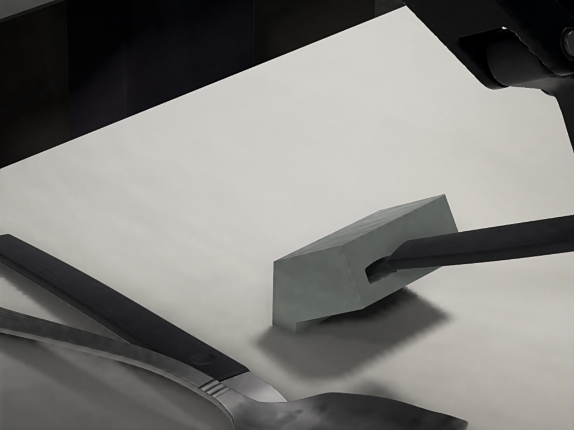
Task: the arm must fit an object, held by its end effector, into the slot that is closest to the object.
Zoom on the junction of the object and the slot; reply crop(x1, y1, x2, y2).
crop(290, 130, 520, 360)
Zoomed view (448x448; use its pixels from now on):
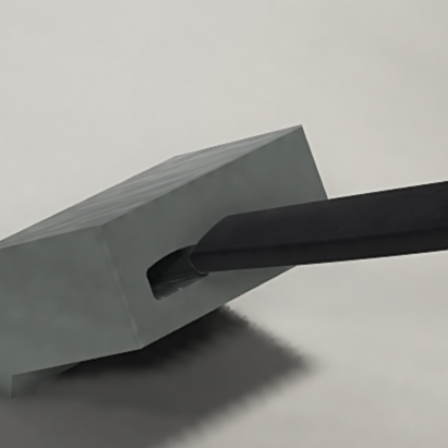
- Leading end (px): (206, 244)
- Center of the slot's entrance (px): (177, 270)
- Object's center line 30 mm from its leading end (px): (368, 223)
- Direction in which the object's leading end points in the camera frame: [-0.65, 0.10, 0.76]
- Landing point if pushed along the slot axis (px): (158, 255)

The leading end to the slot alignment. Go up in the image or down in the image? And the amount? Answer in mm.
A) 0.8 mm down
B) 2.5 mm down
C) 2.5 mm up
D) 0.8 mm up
B

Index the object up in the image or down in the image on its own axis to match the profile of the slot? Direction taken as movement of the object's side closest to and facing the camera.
Up

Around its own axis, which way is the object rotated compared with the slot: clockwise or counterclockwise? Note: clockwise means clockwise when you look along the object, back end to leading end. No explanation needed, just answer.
Counterclockwise

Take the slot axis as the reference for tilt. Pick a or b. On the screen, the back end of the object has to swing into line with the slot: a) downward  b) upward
b

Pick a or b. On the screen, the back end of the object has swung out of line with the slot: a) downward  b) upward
a

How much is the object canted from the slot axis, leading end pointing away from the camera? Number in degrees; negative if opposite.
+3.1

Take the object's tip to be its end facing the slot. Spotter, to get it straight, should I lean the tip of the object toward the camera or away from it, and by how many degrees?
Toward the camera, 3.1°

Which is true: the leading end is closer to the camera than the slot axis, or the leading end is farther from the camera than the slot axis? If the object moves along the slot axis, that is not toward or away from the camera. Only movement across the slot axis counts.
Closer

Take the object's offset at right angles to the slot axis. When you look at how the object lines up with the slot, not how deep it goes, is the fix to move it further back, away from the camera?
Yes
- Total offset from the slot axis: 3.9 mm
